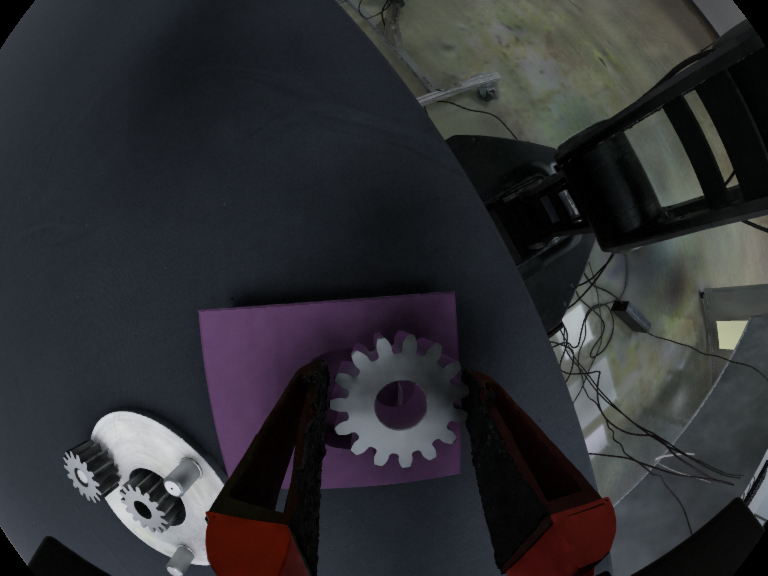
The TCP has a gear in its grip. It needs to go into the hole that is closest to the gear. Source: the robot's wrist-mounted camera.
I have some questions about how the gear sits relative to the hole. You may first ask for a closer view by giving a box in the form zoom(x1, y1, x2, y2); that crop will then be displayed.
zoom(250, 210, 530, 490)
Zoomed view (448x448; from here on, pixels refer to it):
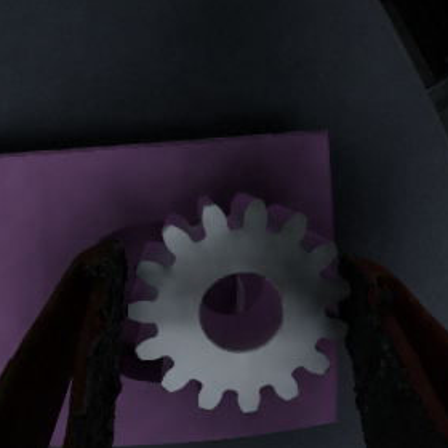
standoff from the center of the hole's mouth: 16.4 mm

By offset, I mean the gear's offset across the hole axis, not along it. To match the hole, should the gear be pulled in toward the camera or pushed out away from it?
Pushed out

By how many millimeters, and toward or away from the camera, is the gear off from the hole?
9.6 mm toward the camera.
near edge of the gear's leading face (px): (220, 192)
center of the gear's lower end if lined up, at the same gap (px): (154, 329)
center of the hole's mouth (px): (157, 306)
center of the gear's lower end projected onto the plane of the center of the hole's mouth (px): (222, 265)
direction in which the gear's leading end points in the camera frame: [-0.07, 0.09, 0.99]

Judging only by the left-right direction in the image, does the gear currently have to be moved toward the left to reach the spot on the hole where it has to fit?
Yes

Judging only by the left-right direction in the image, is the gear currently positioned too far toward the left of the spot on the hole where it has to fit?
No
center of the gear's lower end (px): (229, 283)

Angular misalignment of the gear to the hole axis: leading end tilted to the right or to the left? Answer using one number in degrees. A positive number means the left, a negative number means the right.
0
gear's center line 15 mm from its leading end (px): (236, 299)
